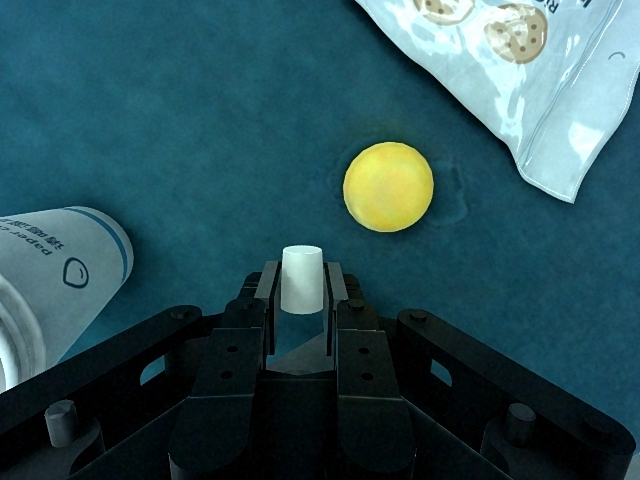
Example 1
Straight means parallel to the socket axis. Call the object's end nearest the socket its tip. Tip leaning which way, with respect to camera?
Toward the camera.
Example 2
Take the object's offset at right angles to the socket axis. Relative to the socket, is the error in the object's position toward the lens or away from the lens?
Away from the lens
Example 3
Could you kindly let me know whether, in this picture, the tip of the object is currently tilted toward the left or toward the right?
The tip is tilted toward the right.
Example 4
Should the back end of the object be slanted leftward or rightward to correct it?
It should be slanted rightward.
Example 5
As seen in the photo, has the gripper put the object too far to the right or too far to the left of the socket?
It has put it too far to the left.
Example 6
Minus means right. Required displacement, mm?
-6 mm
